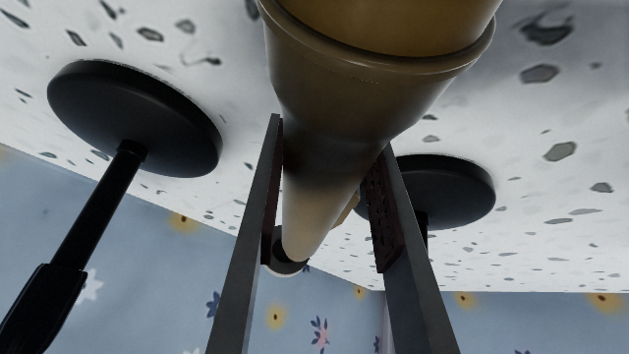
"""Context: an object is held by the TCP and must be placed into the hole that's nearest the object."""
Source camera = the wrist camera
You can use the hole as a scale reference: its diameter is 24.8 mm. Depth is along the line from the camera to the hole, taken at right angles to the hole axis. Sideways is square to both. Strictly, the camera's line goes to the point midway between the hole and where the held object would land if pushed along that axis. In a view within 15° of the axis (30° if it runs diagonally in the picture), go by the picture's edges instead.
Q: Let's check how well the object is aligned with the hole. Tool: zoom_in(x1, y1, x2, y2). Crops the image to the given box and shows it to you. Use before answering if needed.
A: zoom_in(240, 210, 340, 310)
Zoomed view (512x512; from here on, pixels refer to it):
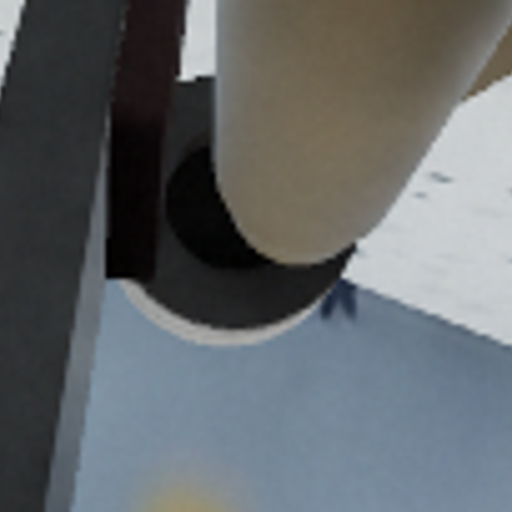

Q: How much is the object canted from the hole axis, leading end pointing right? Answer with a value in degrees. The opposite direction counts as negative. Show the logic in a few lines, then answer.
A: Leading end at (298, 195)
50 mm back along its center line: (329, 93)
If it were straight, that would be at (350, 99)
The difference has a component of 21.8 px left
At about 7.5 px/mm, that's 21.8 / 7.5 = 2.9 mm
Its tail end leans asin(2.9 / 50) = 3° that way, so its leading end points right
Answer: 3

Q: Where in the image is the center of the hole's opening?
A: (237, 195)

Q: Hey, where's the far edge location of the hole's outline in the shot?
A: (268, 131)

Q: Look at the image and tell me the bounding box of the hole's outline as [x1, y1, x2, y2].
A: [164, 123, 309, 270]

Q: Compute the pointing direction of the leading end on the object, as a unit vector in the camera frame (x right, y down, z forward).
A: [-0.14, 0.49, 0.86]

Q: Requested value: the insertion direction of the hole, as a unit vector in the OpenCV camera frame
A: [-0.19, 0.47, 0.86]

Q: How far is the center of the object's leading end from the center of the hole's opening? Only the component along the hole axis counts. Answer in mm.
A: Unclear at this size: roughly 0 to 23 mm. A closer look would help.

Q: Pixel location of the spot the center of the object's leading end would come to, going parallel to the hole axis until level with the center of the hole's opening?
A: (288, 213)
